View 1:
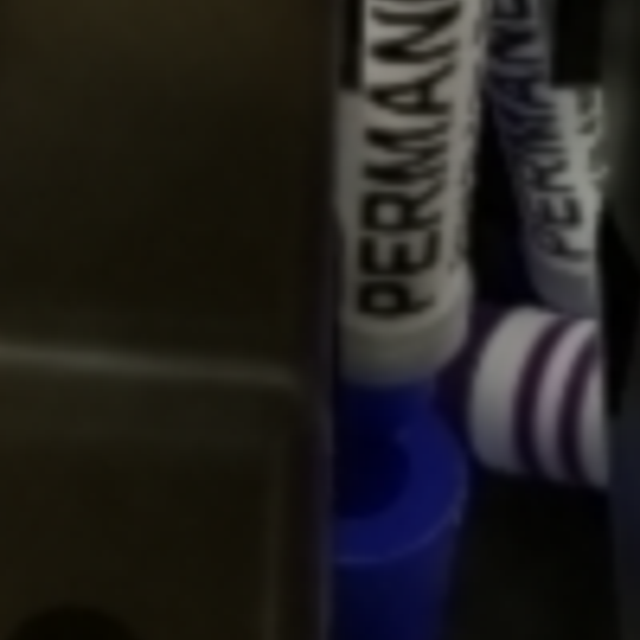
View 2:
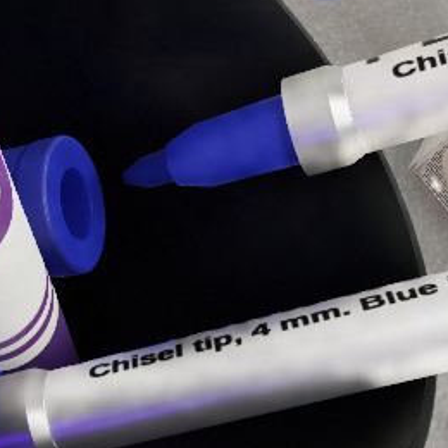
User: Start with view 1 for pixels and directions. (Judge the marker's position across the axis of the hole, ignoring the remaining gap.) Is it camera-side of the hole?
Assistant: Yes.

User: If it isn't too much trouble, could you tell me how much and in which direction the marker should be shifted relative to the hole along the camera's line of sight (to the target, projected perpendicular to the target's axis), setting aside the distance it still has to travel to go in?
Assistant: 2.0 mm away from the camera

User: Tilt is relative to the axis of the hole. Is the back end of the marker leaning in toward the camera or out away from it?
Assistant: toward

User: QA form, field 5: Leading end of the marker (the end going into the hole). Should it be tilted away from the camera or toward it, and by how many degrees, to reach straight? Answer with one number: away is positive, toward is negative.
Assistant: -6°

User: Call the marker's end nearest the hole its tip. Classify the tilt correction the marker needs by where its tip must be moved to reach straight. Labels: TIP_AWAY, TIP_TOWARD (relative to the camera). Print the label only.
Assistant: TIP_TOWARD

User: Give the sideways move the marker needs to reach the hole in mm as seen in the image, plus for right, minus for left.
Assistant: -2.0 mm

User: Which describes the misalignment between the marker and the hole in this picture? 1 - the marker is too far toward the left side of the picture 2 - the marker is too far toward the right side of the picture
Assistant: 2
